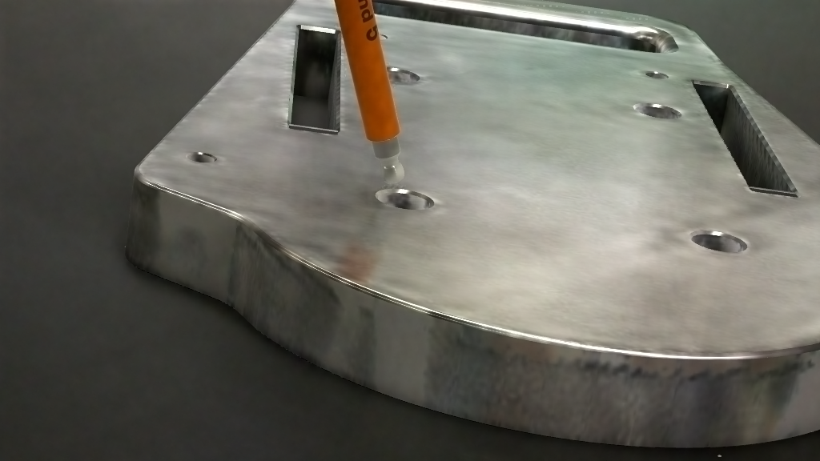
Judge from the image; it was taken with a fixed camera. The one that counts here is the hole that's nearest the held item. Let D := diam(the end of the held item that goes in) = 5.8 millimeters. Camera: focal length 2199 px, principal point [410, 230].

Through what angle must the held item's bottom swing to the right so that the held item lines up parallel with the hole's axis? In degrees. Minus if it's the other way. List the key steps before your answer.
Bottom at [393, 180]
30 mm back along its center line: [365, 56]
If it were straight, that would be at [414, 50]
The difference has a component of 47.1 px to the left
At about 4.63 px/mm, that's 47.1 / 4.63 = 10.2 mm
Its back end leans asin(10.2 / 30) = 20° that way, so its bottom points to the right
=> -20

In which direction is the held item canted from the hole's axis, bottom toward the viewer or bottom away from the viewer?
away

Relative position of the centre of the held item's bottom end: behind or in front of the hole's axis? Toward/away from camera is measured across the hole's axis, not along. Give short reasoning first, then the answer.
Bottom at [393, 180], hole at [404, 199]
Gap along the axis ≈ 2.9 mm
Pushed straight in, it lands at [391, 192]
Its miss has a component of 4.5 px away from the viewer
Scale that way ≈ 1.45 px/mm
Offset = 4.5 / 1.45 = 3.1 mm
=> behind

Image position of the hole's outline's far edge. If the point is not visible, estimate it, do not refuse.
[406, 190]

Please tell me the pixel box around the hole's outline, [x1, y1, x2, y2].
[378, 189, 431, 208]

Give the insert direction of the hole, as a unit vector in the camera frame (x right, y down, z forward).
[-0.15, 0.93, 0.33]

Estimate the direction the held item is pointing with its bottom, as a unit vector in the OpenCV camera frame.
[0.20, 0.88, 0.44]

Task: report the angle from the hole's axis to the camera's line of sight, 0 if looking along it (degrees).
71°

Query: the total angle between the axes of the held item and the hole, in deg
21°
